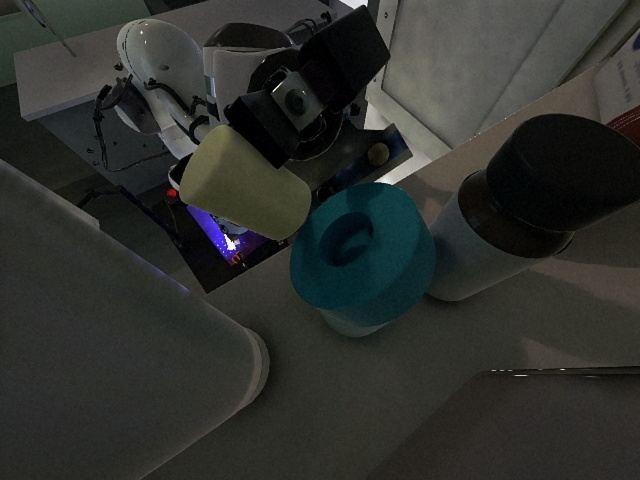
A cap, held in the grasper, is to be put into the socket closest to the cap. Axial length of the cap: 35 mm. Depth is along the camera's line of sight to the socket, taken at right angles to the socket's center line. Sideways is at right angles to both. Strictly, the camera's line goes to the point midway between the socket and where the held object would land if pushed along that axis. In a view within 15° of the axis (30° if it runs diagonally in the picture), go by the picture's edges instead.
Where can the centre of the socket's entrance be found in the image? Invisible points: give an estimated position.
x=344, y=237
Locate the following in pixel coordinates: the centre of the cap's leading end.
x=288, y=210
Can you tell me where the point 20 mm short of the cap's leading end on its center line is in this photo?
x=245, y=184
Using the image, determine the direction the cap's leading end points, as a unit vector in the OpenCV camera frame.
[0.60, 0.34, 0.72]
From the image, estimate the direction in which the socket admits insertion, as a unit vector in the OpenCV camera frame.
[0.57, 0.52, 0.64]
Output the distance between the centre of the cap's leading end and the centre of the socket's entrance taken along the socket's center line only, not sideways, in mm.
27 mm
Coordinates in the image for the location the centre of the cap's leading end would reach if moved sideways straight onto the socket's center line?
x=307, y=200
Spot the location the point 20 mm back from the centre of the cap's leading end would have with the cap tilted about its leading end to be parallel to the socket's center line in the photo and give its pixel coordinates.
x=248, y=175
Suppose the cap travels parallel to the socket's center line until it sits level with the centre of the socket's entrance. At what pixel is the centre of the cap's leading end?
x=326, y=245
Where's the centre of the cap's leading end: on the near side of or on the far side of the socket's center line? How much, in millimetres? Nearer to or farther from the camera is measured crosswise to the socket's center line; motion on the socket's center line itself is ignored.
far side, 5 mm
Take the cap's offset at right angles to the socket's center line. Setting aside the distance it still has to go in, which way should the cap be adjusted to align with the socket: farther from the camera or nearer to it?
Nearer
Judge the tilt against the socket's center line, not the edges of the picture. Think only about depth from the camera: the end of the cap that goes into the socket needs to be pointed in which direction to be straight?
Toward the camera
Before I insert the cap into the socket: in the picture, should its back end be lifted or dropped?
Lifted
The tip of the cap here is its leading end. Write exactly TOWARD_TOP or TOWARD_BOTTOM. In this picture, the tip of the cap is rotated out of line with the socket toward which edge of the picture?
TOWARD_TOP
